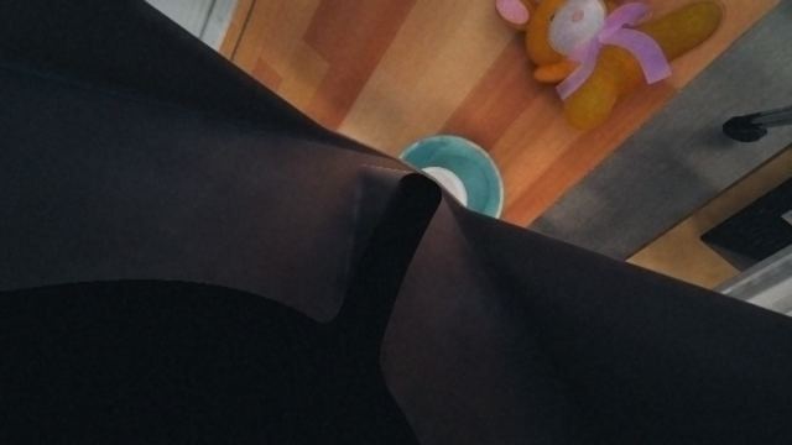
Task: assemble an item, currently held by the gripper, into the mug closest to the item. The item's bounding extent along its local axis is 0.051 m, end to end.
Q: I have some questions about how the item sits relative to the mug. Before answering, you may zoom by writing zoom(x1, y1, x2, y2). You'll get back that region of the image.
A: zoom(360, 90, 580, 310)
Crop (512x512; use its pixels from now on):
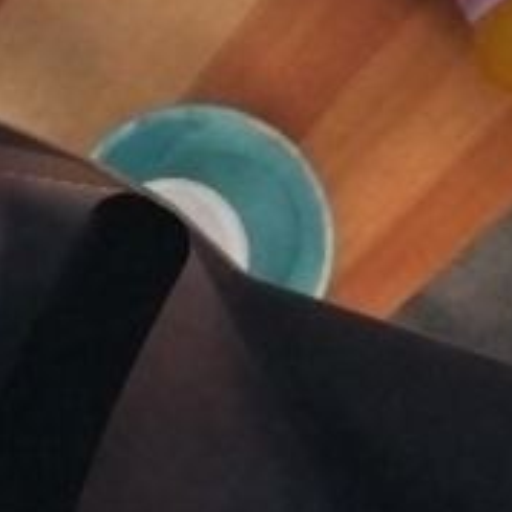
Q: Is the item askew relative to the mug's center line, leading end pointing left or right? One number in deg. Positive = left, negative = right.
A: -4
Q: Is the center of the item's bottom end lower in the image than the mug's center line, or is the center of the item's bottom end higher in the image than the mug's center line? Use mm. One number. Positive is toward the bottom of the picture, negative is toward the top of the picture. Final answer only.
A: +0.2
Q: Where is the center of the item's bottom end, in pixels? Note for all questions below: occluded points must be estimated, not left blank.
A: (173, 254)
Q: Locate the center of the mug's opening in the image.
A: (184, 248)
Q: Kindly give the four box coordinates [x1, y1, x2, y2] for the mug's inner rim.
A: [65, 113, 323, 373]
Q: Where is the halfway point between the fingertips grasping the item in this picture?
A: (65, 289)
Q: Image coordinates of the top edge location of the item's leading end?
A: (174, 178)
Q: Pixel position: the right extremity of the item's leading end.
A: (249, 259)
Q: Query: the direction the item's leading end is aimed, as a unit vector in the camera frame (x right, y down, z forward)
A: [0.42, -0.23, 0.88]
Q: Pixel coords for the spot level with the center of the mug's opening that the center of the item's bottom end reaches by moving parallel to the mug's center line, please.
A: (185, 249)
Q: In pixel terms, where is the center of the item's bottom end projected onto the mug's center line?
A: (172, 253)
